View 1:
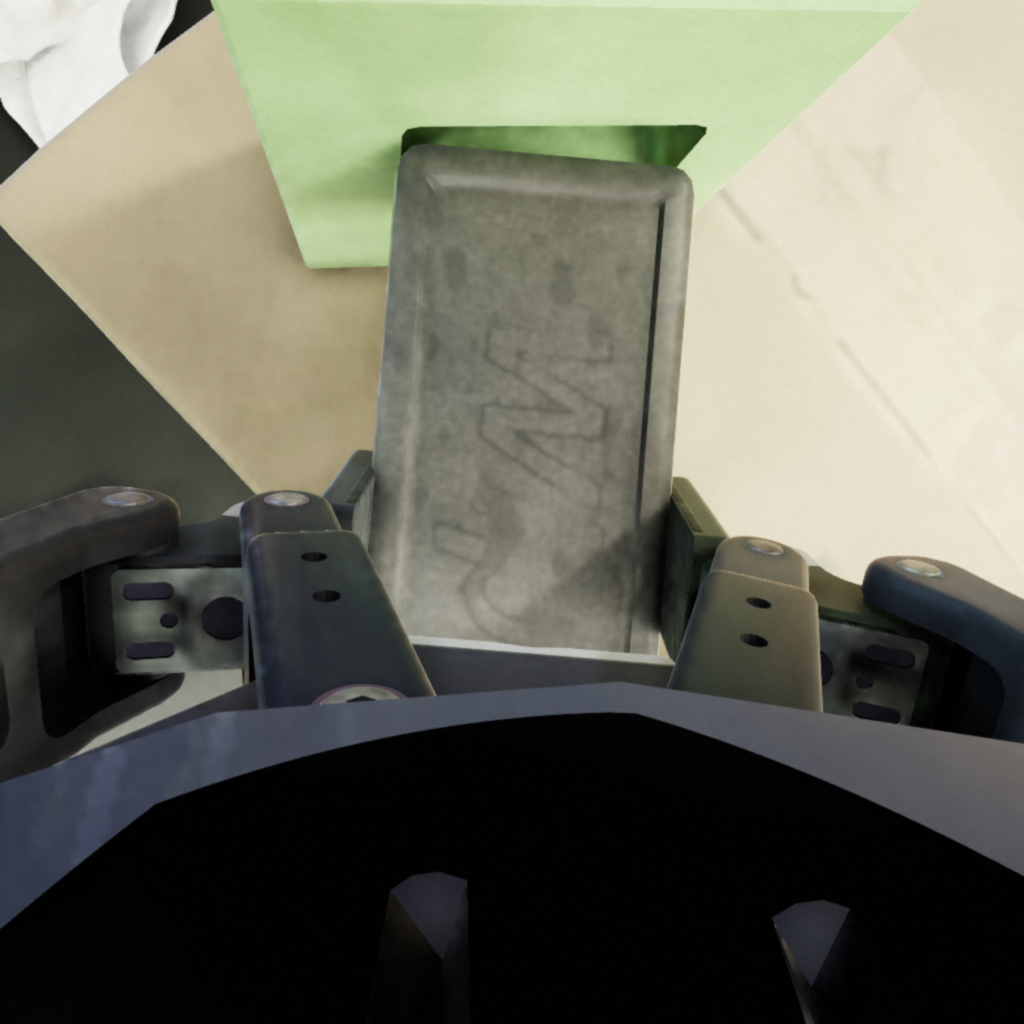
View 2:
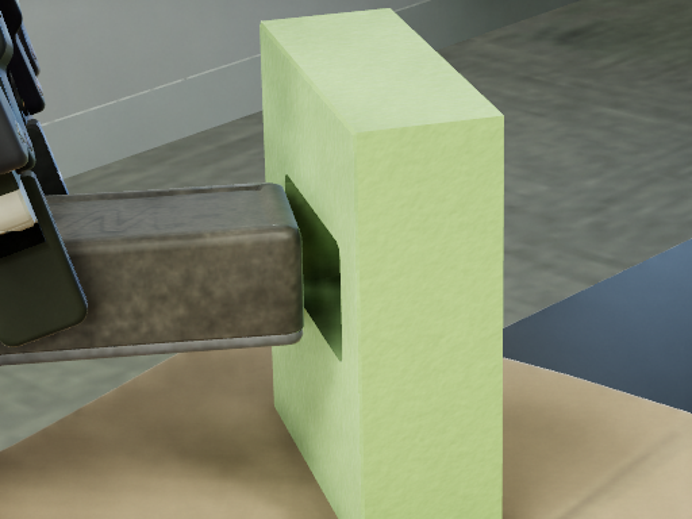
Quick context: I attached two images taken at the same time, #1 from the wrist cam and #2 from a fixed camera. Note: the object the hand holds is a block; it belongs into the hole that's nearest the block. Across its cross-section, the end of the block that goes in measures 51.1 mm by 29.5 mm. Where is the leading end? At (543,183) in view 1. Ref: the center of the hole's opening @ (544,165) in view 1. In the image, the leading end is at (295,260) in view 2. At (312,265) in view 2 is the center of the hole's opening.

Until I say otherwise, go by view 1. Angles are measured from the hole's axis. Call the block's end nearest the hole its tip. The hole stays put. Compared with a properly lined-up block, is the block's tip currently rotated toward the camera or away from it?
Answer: The tip is rotated 2.1° away from the camera.
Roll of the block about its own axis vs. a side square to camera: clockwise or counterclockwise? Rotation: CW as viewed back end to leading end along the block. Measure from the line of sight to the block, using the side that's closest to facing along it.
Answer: Clockwise
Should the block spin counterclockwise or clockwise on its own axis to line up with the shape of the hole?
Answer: Clockwise
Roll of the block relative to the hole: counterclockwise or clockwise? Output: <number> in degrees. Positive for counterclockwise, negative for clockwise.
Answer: 7.1
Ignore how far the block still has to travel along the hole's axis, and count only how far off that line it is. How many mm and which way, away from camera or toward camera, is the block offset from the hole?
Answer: 1.9 mm toward the camera.
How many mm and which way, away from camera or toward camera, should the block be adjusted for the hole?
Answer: 1.9 mm away from the camera.
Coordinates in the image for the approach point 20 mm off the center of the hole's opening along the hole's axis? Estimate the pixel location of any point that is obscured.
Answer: (552,273)
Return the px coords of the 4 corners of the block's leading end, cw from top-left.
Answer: (406,135), (691,162), (655,222), (421,201)
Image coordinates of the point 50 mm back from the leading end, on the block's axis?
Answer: (522,455)
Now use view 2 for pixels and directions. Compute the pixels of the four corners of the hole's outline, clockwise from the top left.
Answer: (284,170), (339,245), (342,366), (288,283)
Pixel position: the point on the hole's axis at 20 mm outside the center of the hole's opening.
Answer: (234,275)
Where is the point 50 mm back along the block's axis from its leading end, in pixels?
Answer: (93,273)
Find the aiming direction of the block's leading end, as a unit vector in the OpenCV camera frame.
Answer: [0.99, -0.06, 0.10]
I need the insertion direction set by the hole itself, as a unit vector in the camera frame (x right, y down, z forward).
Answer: [0.96, -0.12, 0.24]
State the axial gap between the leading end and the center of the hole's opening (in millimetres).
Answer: 4.1 mm
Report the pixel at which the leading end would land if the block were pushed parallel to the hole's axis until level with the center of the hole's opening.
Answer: (311,257)
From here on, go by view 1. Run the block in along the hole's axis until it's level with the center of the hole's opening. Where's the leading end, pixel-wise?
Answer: (542,161)
